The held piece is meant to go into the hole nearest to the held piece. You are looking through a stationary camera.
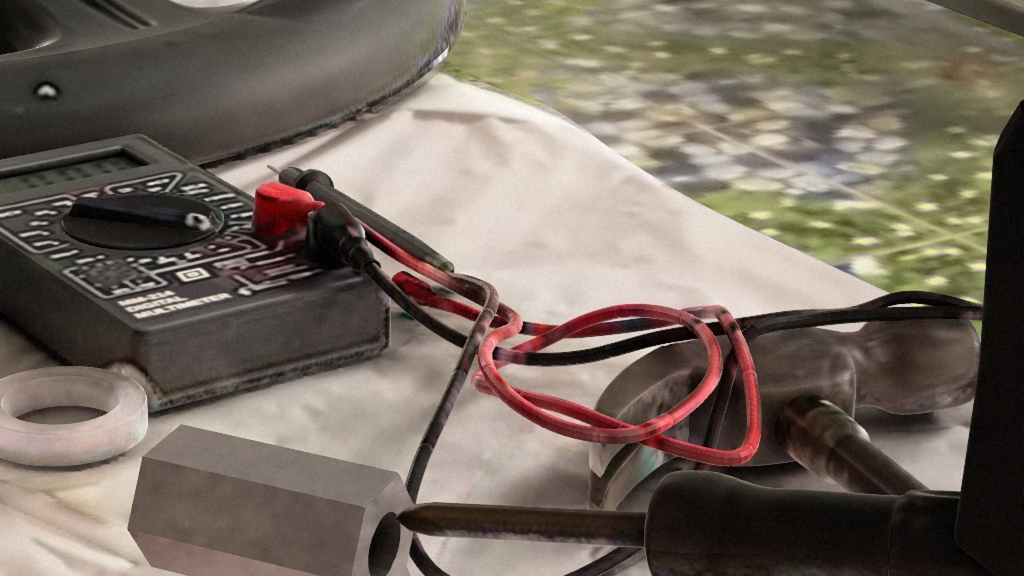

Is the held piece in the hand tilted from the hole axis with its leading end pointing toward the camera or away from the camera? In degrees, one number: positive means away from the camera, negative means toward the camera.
5.4
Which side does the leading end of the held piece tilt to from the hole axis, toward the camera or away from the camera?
away
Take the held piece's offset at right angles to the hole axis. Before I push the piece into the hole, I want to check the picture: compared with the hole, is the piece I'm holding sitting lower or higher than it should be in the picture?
higher
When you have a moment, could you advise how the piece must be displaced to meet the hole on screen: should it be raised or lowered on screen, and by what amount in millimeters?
Lowered, 5.5 mm
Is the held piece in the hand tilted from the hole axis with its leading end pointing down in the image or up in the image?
down
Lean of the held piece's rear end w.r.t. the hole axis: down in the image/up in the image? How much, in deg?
up, 7.7°
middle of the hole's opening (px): x=384, y=546
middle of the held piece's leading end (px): x=397, y=517
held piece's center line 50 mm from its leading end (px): x=659, y=535
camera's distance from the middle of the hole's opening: 47.1 cm
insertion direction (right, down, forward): [-0.91, -0.17, 0.38]
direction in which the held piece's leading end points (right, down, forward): [-0.89, -0.02, 0.45]
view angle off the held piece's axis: 61.1°
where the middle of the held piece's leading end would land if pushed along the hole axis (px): x=389, y=515
